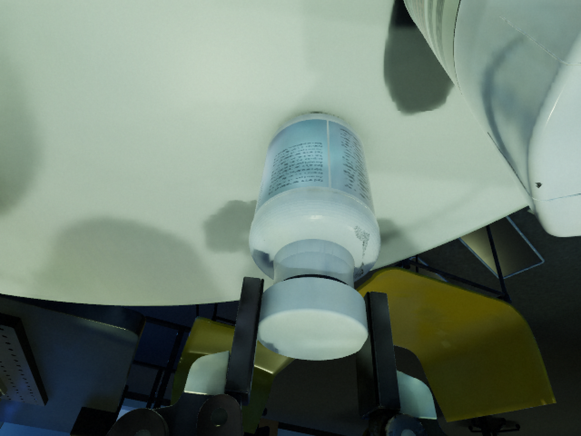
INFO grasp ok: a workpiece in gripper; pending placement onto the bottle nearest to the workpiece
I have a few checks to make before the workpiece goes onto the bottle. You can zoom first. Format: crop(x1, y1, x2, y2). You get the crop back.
crop(240, 250, 390, 400)
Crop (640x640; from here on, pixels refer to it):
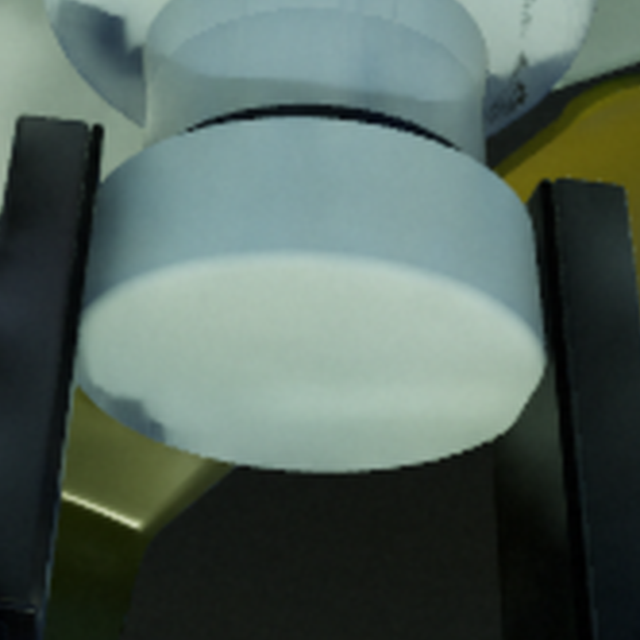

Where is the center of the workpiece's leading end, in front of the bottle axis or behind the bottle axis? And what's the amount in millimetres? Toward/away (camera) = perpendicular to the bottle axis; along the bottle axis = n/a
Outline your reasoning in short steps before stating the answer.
Leading end at (306, 245), bottle at (312, 205)
Gap along the axis ≈ 2.7 mm
Pushed straight on, it lands at (307, 218)
Its miss has a component of 12.7 px away from the viewer
Scale that way ≈ 5.89 px/mm
Offset = 12.7 / 5.89 = 2.2 mm
=> Behind, 2.2 mm

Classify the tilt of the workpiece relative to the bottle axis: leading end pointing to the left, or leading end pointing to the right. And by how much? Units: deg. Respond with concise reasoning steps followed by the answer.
Leading end at (306, 245)
10 mm back along its center line: (304, 354)
If it were straight, that would be at (304, 354)
The difference has a component of 0.3 px to the left
At about 12.02 px/mm, that's 0.3 / 12.02 = 0.0 mm
Its rear end leans asin(0.0 / 10) = 0° that way
=> 0°

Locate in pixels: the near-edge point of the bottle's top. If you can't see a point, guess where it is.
(314, 102)

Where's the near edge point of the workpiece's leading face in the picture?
(308, 117)

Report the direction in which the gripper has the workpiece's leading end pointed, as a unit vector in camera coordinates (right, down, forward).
[0.06, -0.71, 0.70]
